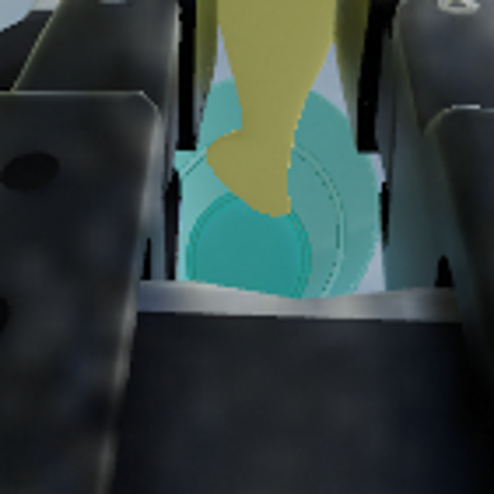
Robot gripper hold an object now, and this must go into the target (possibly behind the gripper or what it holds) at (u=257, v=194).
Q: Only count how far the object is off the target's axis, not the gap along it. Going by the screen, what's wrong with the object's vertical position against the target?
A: It's low
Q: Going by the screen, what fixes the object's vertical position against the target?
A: Bring it higher
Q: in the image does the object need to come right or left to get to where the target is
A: left
